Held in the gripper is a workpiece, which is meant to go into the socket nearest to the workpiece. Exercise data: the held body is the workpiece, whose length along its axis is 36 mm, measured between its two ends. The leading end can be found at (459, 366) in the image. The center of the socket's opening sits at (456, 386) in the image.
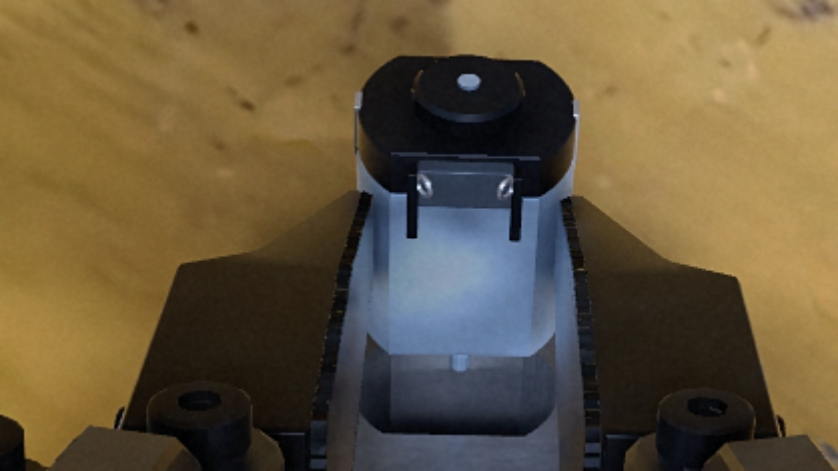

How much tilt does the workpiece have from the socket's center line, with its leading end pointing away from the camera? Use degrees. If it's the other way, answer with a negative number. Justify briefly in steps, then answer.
If it were straight, the workpiece would be seen about 54° from end-on
It's seen about 45° from end-on
Its back end leans 54 - 45 = 9° towards the camera, so its leading end points away from the camera
Answer: 9

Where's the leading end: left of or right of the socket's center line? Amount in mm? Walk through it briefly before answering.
Leading end at (459, 366), socket at (456, 386)
Gap along the axis ≈ 2.4 mm
Pushed straight in, it lands at (458, 385)
Its miss has a component of 2.7 px right
Scale that way ≈ 9.91 px/mm
Offset = 2.7 / 9.91 = 0.3 mm
Answer: Right, 0.3 mm
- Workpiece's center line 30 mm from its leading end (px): (467, 134)
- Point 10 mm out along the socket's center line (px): (459, 305)
